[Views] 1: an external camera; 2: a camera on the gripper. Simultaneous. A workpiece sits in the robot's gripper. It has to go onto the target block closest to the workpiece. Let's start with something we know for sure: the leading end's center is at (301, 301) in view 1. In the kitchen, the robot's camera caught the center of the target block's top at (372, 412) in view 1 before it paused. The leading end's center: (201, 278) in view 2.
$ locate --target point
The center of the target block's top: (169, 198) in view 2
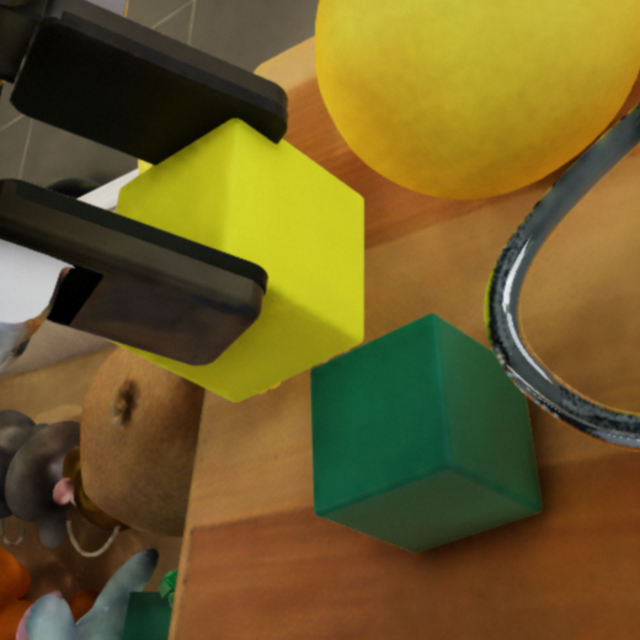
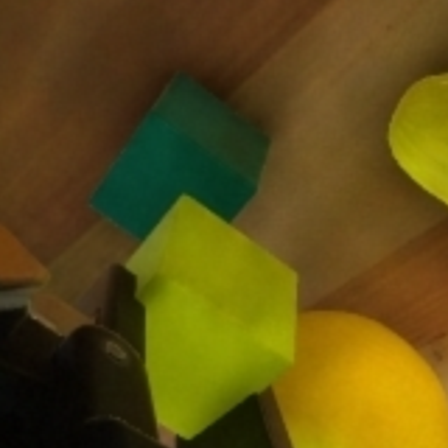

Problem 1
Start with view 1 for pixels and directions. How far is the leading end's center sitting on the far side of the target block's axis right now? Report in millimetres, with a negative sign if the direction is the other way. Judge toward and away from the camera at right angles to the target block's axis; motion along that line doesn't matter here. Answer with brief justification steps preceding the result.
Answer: View 1: leading end at (301, 301), target block at (372, 412)
View 2: leading end at (201, 278), target block at (169, 198)
Let g be the gap along the axis, d the offset away from view 1's camera, and s the offset downward in view 1
s ≈ -10.8 mm
In view 1 it looks 18.8 mm out along the axis: 0.71 g + 0.7 d + 0.03 s = 18.8
In view 2 it looks 11.7 mm out along the axis: 0.51 g - 0.54 d - 0.67 s = 11.7
Solving: g = 18.2 mm, d = 8.9 mm
Answer: 8.9
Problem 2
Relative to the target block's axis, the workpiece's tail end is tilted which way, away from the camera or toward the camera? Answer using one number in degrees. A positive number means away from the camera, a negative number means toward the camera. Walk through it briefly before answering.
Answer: If it were straight, the workpiece would be seen about 51° from end-on
It's seen about 55° from end-on
Its tail end leans 55 - 51 = 4° away from the camera, so its leading end points toward the camera
Answer: 4
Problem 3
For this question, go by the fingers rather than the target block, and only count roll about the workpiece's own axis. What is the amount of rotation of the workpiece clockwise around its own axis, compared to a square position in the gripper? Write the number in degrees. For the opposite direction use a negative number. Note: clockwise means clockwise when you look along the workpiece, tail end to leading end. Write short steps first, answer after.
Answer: Across its leading end, its midline runs from (298, 376) to (304, 232)
Square in the fingers, that would run from (292, 379) to (309, 229)
So it's rolled about 5° counterclockwise
Answer: -5
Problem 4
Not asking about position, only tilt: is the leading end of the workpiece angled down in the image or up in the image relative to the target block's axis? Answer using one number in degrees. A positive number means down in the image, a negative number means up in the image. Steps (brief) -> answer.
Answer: Leading end at (301, 301)
20 mm back along its center line: (210, 246)
If it were straight, that would be at (213, 250)
The difference has a component of 2.2 px up in the image
At about 6.46 px/mm, that's 2.2 / 6.46 = 0.3 mm
Its tail end leans asin(0.3 / 20) = 1° that way, so its leading end points down in the image
Answer: 1
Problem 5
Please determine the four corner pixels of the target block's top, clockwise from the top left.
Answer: (306, 367), (433, 308), (449, 465), (310, 517)
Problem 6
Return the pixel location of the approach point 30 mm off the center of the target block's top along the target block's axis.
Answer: (247, 349)
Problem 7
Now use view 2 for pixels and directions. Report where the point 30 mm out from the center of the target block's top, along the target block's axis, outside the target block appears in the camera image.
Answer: (133, 269)
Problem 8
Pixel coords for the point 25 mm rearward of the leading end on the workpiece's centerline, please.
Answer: (183, 353)
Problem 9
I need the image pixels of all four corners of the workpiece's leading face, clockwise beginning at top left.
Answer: (184, 190), (300, 272), (215, 354), (108, 284)
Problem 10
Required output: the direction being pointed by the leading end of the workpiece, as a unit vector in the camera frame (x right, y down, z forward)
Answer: [0.15, -0.58, 0.80]
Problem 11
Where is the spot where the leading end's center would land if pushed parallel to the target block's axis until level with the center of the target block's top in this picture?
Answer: (216, 235)
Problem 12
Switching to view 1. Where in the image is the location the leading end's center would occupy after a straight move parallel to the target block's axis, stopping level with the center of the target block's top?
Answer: (370, 341)
